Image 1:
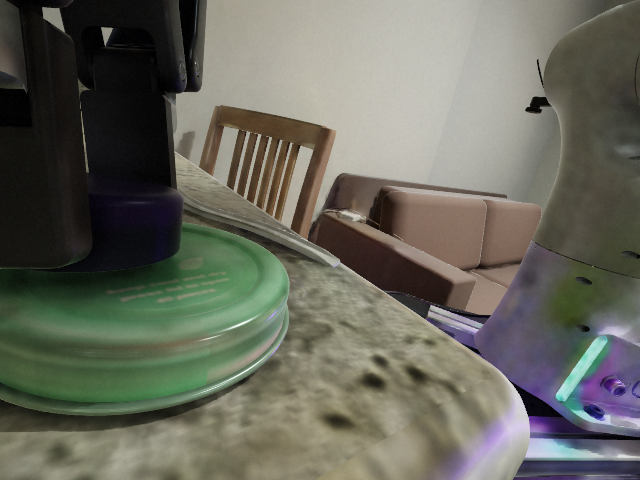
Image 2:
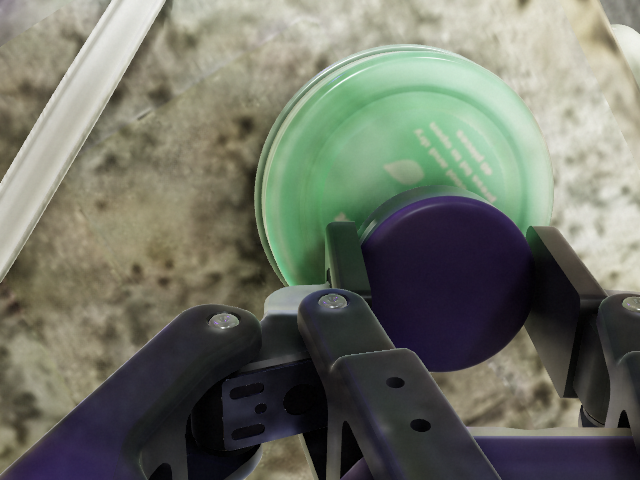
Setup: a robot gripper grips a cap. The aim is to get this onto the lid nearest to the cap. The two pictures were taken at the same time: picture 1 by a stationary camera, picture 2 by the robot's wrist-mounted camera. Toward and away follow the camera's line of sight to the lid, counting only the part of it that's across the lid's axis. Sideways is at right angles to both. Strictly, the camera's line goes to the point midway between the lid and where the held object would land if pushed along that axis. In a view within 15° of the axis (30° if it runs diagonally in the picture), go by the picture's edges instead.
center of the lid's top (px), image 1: (157,260)
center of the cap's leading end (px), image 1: (88,244)
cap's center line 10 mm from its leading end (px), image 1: (89,202)
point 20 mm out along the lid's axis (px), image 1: (161,184)
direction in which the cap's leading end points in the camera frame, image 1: [-0.17, 0.96, 0.21]
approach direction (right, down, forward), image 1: [-0.20, 0.93, 0.31]
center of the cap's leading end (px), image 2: (432,269)
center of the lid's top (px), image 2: (415,205)
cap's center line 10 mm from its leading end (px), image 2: (441,282)
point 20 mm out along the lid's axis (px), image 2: (443,224)
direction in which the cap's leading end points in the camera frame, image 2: [-0.06, -0.26, 0.96]
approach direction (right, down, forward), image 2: [-0.16, -0.23, 0.96]
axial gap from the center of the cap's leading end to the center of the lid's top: 3.3 mm
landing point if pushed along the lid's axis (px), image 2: (428,265)
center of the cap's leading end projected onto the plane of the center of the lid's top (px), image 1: (89,256)
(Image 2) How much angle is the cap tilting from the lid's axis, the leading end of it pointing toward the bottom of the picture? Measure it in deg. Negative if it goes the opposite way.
-1
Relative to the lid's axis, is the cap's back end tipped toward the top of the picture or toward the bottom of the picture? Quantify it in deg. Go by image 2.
1 degree down
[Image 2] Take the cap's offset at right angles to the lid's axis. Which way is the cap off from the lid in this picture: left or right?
right
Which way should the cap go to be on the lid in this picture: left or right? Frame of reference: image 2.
left
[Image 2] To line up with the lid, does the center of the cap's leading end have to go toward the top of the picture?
yes
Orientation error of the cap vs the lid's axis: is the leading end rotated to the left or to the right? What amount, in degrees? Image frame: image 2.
6 degrees right
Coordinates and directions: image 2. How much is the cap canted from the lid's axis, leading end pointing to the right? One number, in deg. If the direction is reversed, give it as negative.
6
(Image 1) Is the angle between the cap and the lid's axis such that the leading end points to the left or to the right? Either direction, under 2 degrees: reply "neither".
neither
